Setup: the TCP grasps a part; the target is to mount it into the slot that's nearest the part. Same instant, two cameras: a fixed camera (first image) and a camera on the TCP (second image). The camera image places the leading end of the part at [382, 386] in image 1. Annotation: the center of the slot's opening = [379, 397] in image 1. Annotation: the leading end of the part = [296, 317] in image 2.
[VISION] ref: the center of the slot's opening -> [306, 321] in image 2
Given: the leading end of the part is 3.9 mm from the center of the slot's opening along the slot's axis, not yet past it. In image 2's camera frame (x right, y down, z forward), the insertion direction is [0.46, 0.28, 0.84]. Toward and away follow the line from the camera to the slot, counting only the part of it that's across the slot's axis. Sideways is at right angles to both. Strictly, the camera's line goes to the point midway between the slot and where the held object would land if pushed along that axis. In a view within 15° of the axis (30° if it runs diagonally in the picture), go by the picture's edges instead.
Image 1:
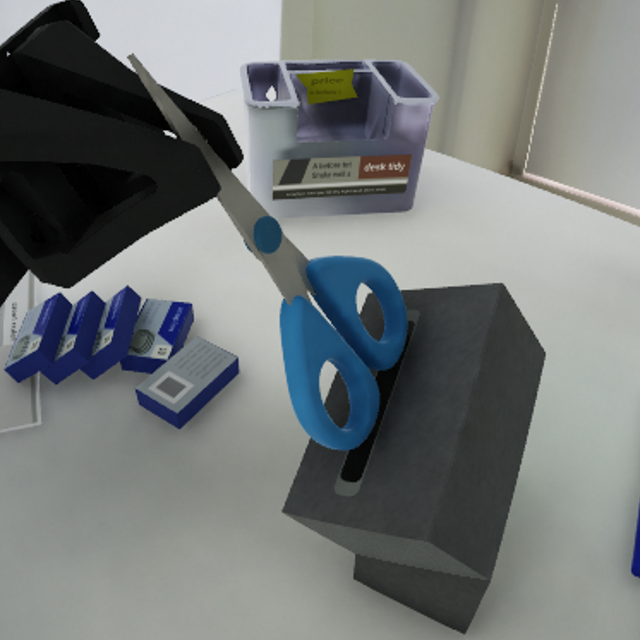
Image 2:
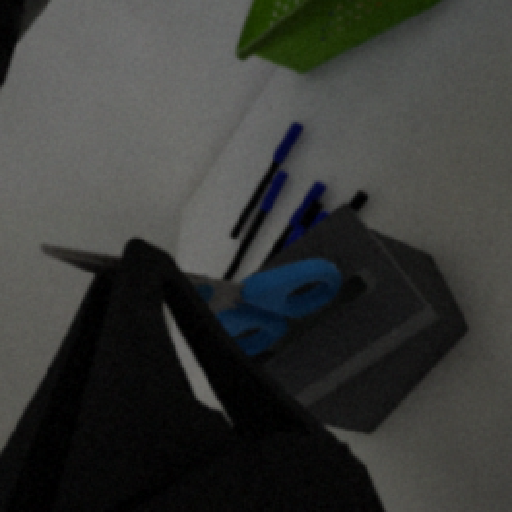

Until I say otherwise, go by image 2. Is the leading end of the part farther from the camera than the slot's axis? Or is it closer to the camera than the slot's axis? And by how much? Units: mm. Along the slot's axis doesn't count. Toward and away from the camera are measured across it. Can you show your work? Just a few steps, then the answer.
Image 2: leading end at [296, 317], slot at [306, 321]
Image 1: leading end at [382, 386], slot at [379, 397]
Let g be the gap along the axis, d the offset away from image 2's camera, and s the offset downward in image 2
s ≈ -0.5 mm
In image 2 it looks 4.6 mm out along the axis: 0.35 g + 0.94 d = 4.6
In image 1 it looks 1.7 mm out along the axis: 0.7 g - 0.19 d + 0.69 s = 1.7
Solving: g = 3.9 mm, d = 3.5 mm
Answer: 3.5 mm farther
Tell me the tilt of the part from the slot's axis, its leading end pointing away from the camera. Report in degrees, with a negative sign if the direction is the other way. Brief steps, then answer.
If it were straight, the part would be seen about 22° from end-on
It's seen about 27° from end-on
Its back end leans 27 - 22 = 5° farther from the camera, so its leading end points closer to the camera
Answer: -5
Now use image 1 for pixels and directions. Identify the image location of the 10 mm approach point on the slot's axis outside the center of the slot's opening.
[363, 382]
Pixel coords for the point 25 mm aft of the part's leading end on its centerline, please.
[347, 343]
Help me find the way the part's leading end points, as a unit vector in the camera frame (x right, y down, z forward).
[0.41, 0.65, 0.64]
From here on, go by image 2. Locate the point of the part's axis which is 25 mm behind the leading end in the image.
[269, 310]
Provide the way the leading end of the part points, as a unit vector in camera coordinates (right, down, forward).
[0.53, 0.29, 0.80]
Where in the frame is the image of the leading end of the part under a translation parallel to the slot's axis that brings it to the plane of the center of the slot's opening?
[299, 318]
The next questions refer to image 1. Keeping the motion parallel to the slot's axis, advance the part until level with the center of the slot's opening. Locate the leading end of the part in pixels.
[387, 392]
